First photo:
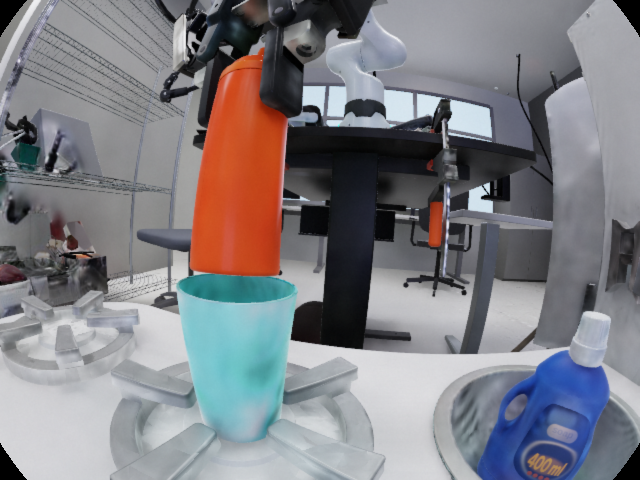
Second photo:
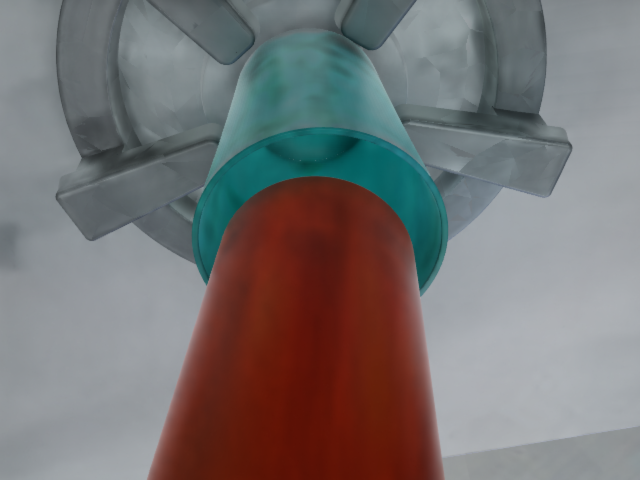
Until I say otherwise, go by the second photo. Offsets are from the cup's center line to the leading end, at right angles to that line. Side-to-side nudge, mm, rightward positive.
1.0 mm
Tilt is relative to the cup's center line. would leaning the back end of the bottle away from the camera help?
yes
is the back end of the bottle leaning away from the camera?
no
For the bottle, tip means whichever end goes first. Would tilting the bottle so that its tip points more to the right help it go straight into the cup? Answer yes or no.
no
